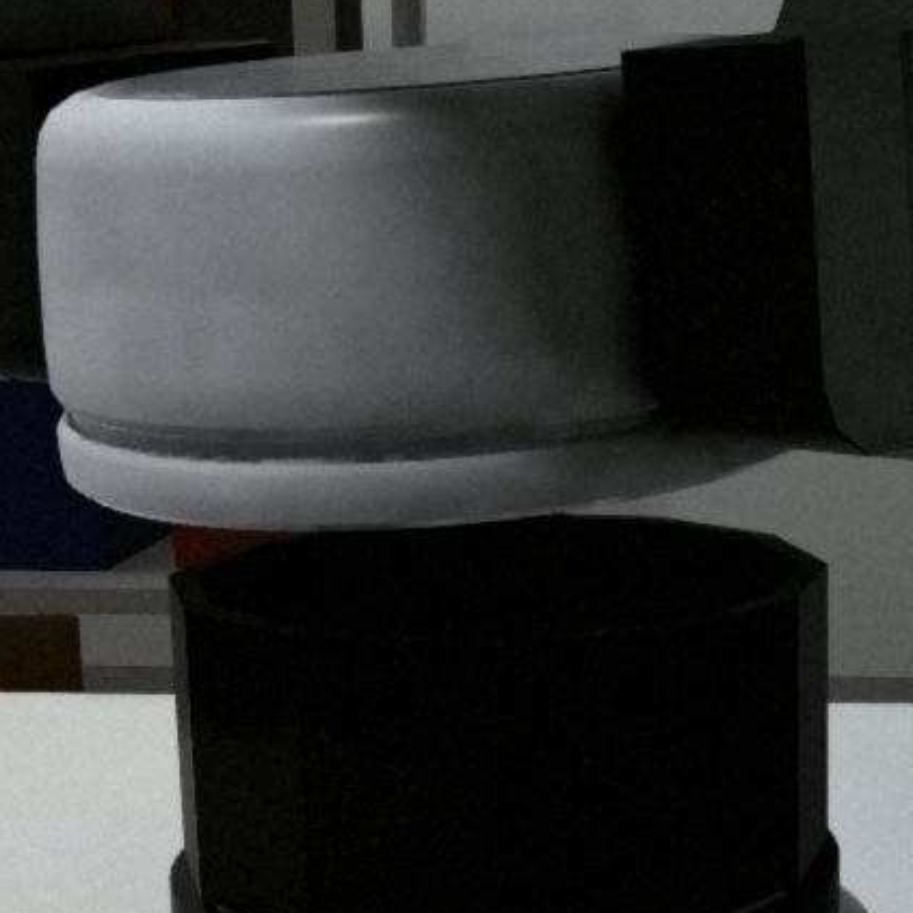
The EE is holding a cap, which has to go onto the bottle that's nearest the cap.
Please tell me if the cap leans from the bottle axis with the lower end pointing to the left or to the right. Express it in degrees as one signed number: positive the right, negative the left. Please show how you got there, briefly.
Lower end at [460, 433]
10 mm back along its center line: [442, 241]
If it were straight, that would be at [455, 239]
The difference has a component of 13.2 px to the left
At about 19.72 px/mm, that's 13.2 / 19.72 = 0.7 mm
Its tail end leans asin(0.7 / 10) = 4° that way, so its lower end points to the right
So: +4
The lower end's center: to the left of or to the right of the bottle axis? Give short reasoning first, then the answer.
Lower end at [460, 433], bottle at [498, 568]
Gap along the axis ≈ 7.1 mm
Pushed straight on, it lands at [464, 568]
Its miss has a component of 34.3 px to the left
Scale that way ≈ 19.08 px/mm
Offset = 34.3 / 19.08 = 1.8 mm
So: left
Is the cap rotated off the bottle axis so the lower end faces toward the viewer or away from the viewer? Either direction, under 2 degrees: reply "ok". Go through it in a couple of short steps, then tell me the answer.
If it were straight, the cap would be seen about 82° from end-on
It's seen about 78° from end-on
Its tail end leans 82 - 78 = 4° toward the viewer, so its lower end points away from the viewer
So: away
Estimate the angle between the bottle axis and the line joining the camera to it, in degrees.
79
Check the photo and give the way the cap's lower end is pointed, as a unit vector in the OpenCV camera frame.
[0.07, 0.96, 0.28]
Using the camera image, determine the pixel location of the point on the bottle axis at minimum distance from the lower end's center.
[495, 433]
